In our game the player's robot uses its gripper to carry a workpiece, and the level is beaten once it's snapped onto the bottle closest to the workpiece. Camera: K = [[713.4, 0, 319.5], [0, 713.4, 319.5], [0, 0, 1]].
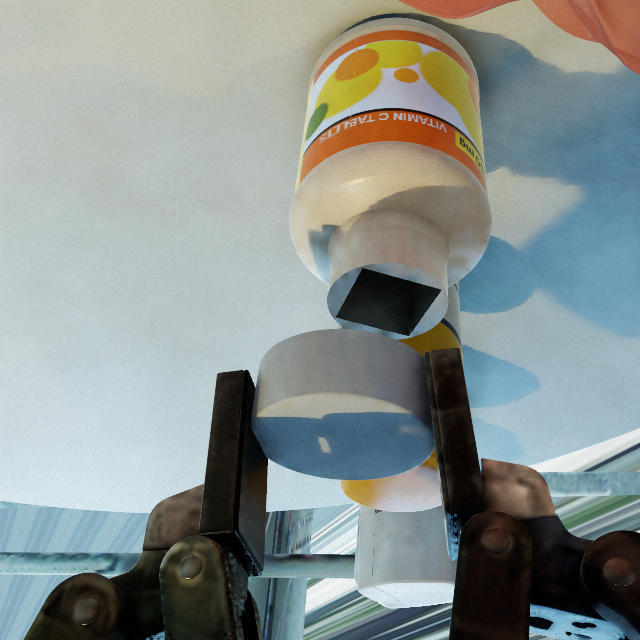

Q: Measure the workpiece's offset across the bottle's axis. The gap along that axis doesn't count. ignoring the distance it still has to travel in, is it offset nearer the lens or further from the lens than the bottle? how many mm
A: nearer the lens, 7 mm
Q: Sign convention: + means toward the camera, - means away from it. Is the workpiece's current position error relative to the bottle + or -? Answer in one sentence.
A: The error is +.
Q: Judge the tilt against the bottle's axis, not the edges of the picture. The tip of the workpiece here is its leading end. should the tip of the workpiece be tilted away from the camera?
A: yes
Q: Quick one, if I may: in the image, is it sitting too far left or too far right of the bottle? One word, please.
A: left
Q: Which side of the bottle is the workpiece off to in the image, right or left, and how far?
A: Left, 9 mm
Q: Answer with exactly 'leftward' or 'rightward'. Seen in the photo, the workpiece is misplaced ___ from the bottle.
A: leftward
